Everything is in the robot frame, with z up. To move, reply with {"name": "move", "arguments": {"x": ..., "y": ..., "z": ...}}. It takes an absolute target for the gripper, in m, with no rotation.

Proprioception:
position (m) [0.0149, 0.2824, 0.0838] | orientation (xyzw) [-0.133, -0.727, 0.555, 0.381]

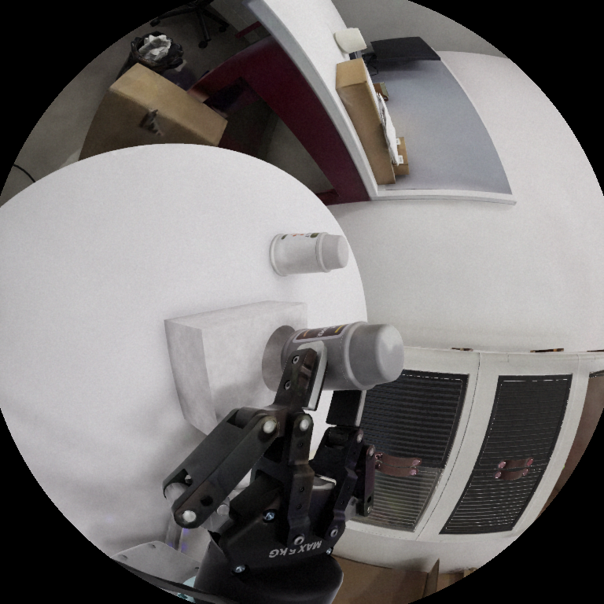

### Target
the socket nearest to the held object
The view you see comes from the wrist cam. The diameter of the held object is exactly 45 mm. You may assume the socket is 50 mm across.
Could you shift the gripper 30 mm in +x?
{"name": "move", "arguments": {"x": 0.0449, "y": 0.2824, "z": 0.0838}}
